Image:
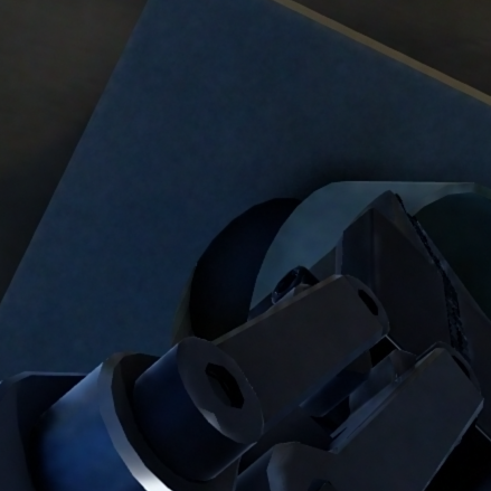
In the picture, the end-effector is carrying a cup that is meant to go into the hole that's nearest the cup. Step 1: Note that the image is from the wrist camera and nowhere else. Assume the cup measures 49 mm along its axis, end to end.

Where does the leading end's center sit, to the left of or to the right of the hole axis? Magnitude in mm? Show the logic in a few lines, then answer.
Leading end at [315, 282], hole at [252, 306]
Gap along the axis ≈ 11.3 mm
Pushed straight in, it lands at [316, 266]
Its miss has a component of 63.9 px right
Scale that way ≈ 5.55 px/mm
Offset = 63.9 / 5.55 = 11.5 mm
Answer: 11.5 mm right
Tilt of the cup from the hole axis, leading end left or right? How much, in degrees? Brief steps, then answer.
Leading end at [315, 282]
10 mm back along its center line: [335, 291]
If it were straight, that would be at [314, 297]
The difference has a component of 20.8 px right
At about 6.1 px/mm, that's 20.8 / 6.1 = 3.4 mm
Its back end leans asin(3.4 / 10) = 20° that way, so its leading end points left
Answer: 20° left
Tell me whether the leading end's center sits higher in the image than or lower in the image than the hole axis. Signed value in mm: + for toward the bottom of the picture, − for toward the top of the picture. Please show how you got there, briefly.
Leading end at [315, 282], hole at [252, 306]
Gap along the axis ≈ 11.3 mm
Pushed straight in, it lands at [316, 266]
Its miss has a component of 39.4 px toward the top of the picture
Scale that way ≈ 5.56 px/mm
Offset = 39.4 / 5.56 = 7.1 mm
Answer: -7.1
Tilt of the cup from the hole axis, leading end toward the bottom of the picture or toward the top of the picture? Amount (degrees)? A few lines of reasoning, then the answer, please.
Leading end at [315, 282]
10 mm back along its center line: [335, 291]
If it were straight, that would be at [314, 297]
The difference has a component of 4.7 px toward the top of the picture
At about 6.12 px/mm, that's 4.7 / 6.12 = 0.8 mm
Its back end leans asin(0.8 / 10) = 5° that way, so its leading end points toward the bottom of the picture
Answer: 5° down
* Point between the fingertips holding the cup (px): [380, 201]
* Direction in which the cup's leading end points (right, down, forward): [-0.35, 0.09, 0.93]
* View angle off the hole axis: 15°
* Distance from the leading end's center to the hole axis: 13.5 mm
